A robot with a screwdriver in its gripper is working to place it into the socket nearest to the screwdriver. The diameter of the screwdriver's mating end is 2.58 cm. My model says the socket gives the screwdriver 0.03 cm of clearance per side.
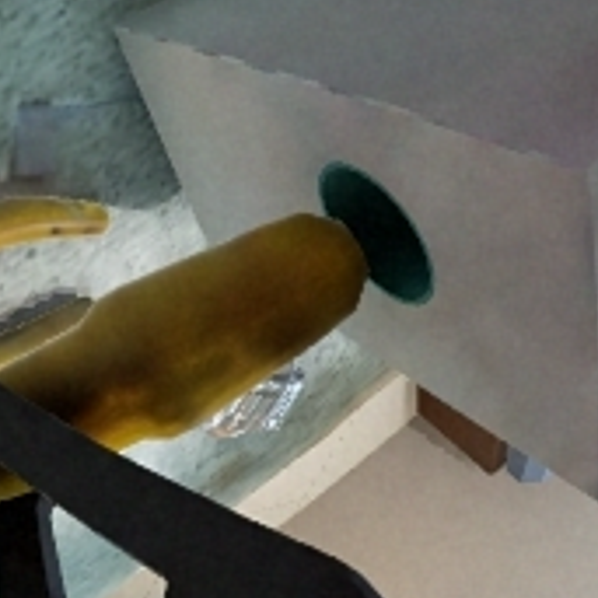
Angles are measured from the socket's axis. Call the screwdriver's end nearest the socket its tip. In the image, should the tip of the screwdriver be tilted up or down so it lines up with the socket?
up

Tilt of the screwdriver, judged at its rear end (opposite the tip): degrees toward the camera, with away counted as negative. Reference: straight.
-11°
